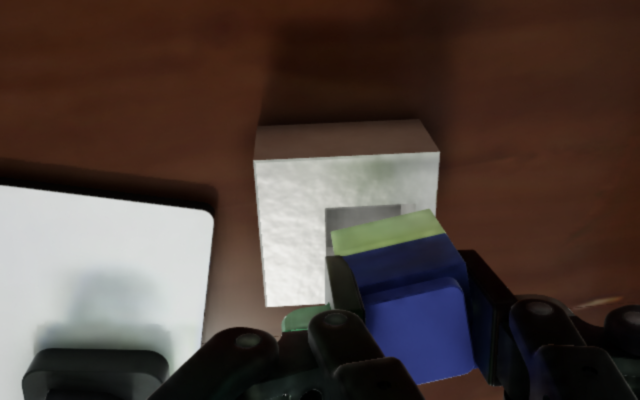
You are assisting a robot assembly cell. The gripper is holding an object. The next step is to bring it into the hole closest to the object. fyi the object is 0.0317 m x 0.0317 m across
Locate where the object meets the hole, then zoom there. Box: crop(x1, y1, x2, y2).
crop(210, 10, 600, 400)
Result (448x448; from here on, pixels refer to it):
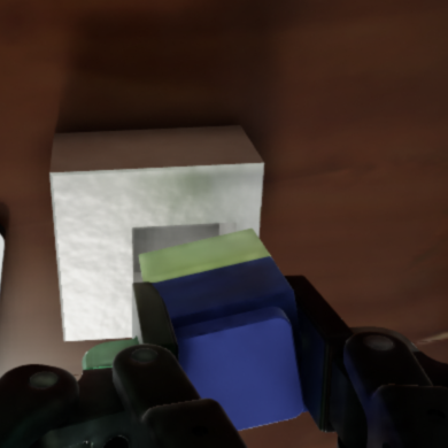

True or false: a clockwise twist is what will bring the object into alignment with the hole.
True

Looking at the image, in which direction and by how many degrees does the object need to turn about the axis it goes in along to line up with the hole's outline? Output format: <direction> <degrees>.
clockwise 11.2

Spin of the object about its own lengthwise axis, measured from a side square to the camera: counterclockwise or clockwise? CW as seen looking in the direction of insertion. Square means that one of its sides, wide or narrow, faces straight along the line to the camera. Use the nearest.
Clockwise
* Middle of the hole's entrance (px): (183, 269)

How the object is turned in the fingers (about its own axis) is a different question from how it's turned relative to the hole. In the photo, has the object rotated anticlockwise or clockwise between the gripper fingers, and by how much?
It has rotated 12.2° anticlockwise between the fingers.

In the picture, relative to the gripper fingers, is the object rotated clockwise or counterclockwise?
It's rotated counterclockwise.

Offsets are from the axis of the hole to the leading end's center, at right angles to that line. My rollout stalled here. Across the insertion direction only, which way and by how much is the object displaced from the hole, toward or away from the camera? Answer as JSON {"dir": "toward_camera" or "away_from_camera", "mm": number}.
{"dir": "toward_camera", "mm": 8}

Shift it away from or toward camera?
Away
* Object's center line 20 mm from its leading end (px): (219, 327)

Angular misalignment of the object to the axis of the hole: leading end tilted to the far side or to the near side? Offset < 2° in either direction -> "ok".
Far side

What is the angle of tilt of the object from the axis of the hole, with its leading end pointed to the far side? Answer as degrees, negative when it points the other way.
+7.4
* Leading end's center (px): (206, 292)
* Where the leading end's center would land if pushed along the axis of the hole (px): (191, 244)

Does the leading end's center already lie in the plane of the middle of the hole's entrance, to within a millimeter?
No
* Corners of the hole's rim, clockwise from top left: (131, 227), (236, 222), (231, 309), (134, 314)
